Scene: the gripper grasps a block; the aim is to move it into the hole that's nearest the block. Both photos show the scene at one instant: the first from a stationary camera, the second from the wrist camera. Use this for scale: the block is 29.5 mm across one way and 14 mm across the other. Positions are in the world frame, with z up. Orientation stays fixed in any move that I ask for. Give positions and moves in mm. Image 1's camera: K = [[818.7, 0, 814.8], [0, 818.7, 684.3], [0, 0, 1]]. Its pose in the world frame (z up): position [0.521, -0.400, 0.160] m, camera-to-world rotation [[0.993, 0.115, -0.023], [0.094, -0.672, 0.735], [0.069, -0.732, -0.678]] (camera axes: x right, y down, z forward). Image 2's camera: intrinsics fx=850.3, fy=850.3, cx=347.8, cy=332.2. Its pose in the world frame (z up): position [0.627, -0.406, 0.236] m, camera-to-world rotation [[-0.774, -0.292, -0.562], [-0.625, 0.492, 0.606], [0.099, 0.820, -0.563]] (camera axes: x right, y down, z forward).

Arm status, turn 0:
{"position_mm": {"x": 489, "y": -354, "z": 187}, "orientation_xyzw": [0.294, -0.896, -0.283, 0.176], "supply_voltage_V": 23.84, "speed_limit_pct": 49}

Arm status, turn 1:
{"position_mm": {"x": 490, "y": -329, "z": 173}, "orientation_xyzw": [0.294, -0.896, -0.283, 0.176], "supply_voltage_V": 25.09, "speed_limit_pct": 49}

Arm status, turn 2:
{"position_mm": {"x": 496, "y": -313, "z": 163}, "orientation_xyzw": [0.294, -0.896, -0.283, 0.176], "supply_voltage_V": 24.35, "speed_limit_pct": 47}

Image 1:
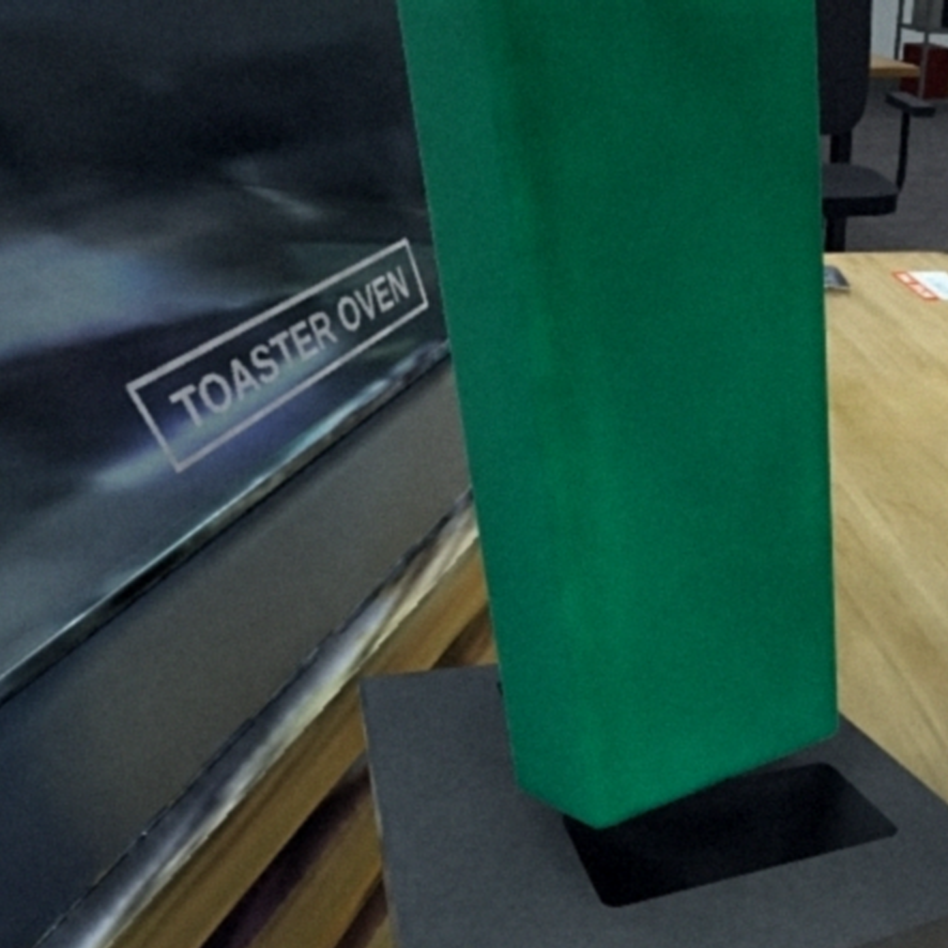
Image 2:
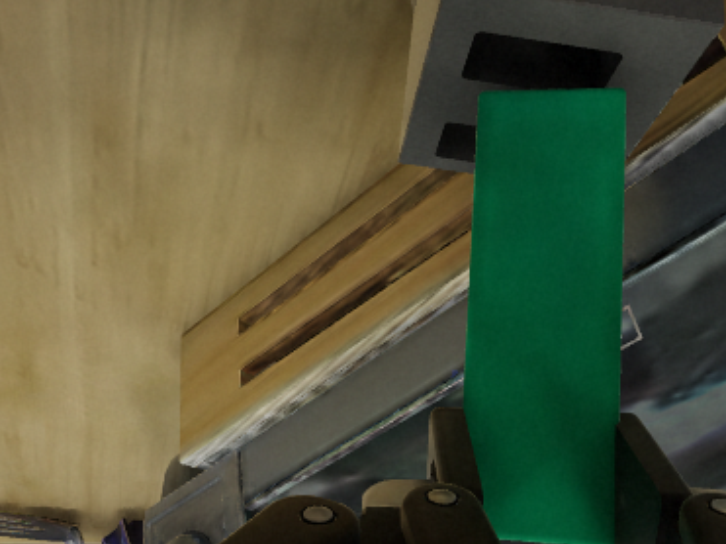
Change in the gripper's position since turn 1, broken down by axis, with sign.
{"x": 6, "y": 16, "z": -10}
